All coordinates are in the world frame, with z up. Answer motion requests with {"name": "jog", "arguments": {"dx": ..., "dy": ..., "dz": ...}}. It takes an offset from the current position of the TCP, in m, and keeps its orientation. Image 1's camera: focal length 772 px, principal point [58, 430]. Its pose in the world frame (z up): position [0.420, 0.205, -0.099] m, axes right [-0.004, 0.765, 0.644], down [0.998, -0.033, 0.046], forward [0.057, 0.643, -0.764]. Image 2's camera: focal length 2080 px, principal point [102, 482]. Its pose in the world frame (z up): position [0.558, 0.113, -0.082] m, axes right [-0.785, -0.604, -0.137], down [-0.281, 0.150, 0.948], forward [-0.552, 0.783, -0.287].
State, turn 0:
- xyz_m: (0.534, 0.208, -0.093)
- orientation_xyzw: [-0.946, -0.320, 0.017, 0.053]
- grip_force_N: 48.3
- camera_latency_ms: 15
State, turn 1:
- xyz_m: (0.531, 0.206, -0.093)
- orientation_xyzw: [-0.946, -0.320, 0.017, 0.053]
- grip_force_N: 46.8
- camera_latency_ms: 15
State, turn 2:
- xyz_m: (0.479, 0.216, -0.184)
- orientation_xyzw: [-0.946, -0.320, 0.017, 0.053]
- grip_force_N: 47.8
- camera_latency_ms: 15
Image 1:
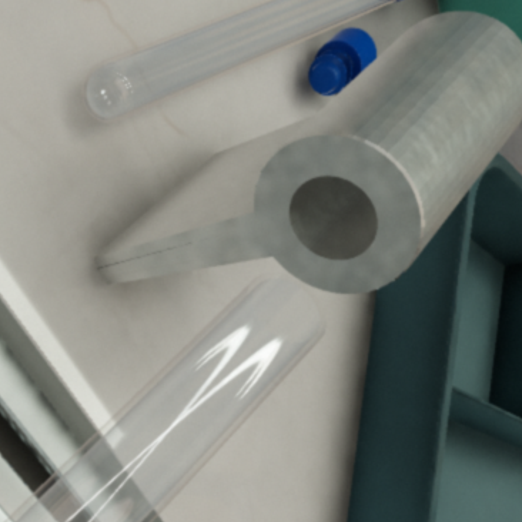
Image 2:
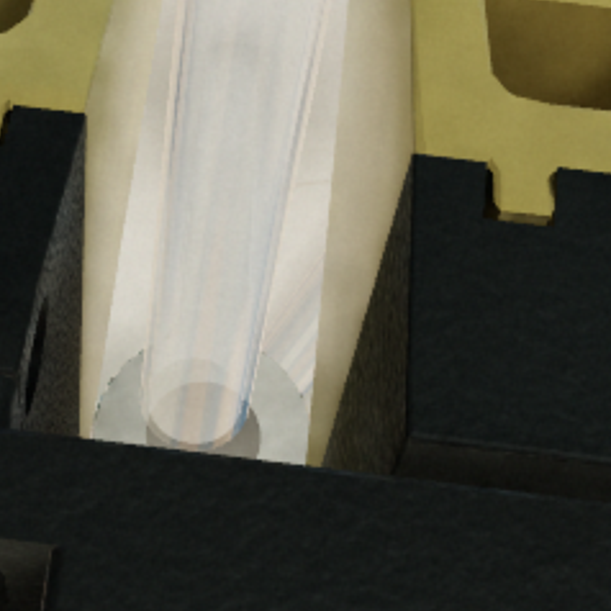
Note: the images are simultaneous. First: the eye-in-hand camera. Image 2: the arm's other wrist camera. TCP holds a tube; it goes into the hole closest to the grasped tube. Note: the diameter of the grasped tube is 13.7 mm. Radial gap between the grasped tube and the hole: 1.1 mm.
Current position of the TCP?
(0.479, 0.216, -0.184)
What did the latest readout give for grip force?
47.8 N
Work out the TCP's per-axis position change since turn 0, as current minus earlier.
(-0.055, 0.008, -0.091)
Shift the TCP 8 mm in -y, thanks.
{"name": "jog", "arguments": {"dx": 0.000, "dy": -0.008, "dz": 0.000}}
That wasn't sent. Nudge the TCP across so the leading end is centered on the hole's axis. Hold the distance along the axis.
{"name": "jog", "arguments": {"dx": -0.002, "dy": -0.001, "dz": -0.004}}
